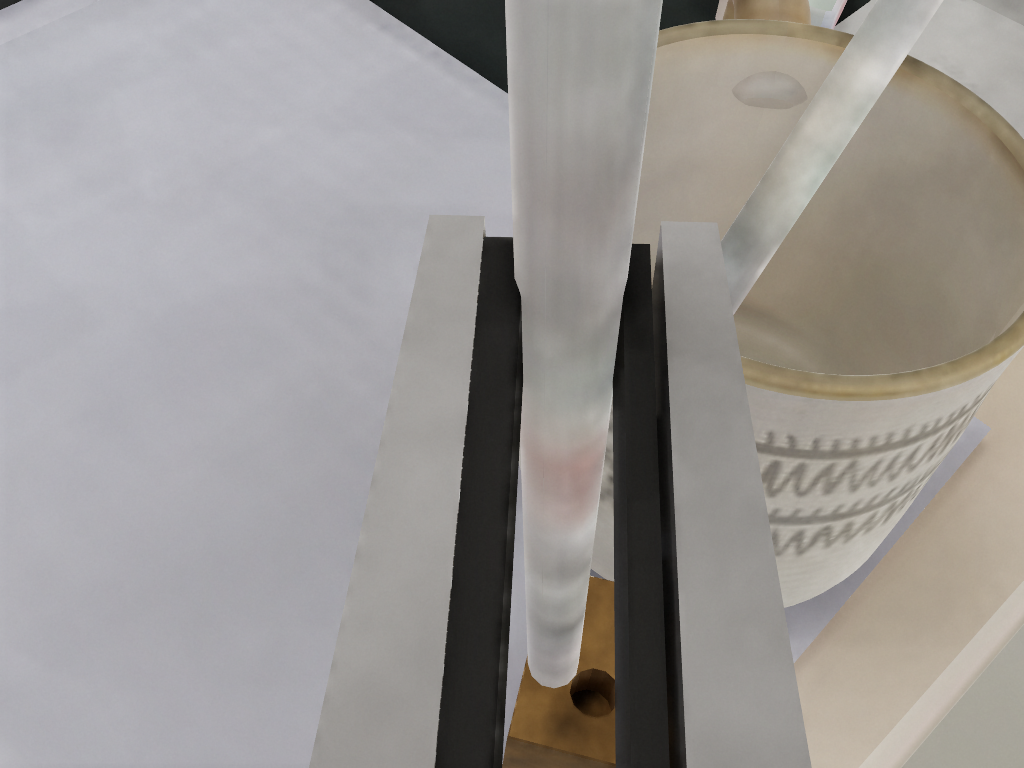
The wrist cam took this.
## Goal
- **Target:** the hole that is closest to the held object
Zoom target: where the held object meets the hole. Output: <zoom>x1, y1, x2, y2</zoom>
<zoom>430, 528, 670, 768</zoom>
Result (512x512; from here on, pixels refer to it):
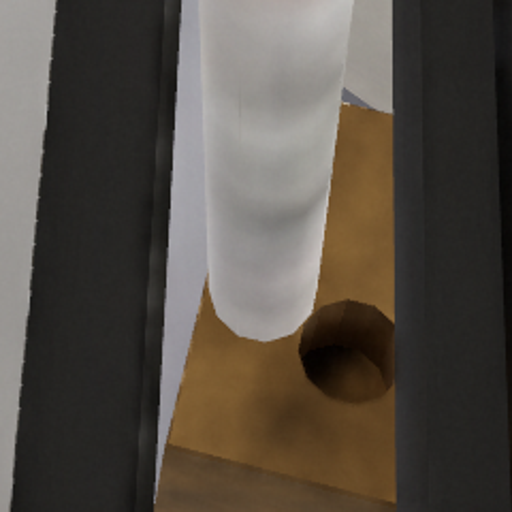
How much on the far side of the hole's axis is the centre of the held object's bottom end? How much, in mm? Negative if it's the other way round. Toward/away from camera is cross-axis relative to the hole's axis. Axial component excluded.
-4.4
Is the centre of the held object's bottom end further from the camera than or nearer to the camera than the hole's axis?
Nearer
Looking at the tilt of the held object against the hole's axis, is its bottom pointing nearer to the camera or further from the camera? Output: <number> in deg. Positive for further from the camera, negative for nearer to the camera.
9
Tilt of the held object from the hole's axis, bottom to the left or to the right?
Right
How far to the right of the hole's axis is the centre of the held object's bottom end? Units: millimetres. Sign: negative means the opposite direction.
-7.8
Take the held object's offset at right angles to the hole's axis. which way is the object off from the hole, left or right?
left
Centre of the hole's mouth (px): (351, 351)
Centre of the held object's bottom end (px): (262, 292)
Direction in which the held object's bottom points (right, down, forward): [0.02, 0.48, 0.87]
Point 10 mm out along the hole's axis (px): (367, 304)
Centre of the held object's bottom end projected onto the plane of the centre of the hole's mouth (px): (244, 371)
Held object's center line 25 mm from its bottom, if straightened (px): (297, 145)
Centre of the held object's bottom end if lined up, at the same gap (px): (378, 271)
